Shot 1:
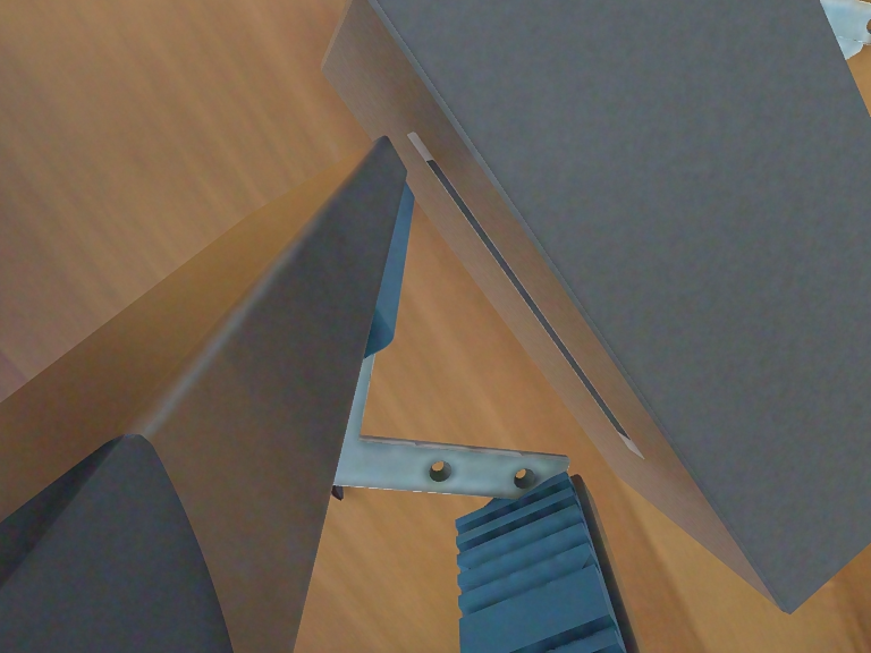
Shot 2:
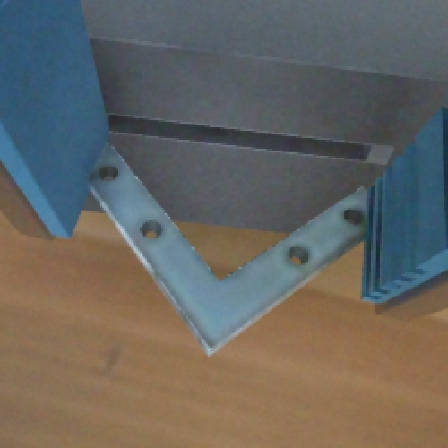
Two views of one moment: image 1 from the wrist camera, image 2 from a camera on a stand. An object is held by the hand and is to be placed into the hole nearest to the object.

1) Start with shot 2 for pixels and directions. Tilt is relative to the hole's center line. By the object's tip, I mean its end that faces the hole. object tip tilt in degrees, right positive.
3

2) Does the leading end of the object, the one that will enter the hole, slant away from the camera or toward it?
toward

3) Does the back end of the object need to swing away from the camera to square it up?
No

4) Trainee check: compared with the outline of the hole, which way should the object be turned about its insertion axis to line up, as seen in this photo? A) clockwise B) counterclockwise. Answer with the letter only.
B

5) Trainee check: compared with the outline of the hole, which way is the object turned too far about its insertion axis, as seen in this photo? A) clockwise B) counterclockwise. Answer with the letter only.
A

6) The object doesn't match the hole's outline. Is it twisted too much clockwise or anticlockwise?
clockwise
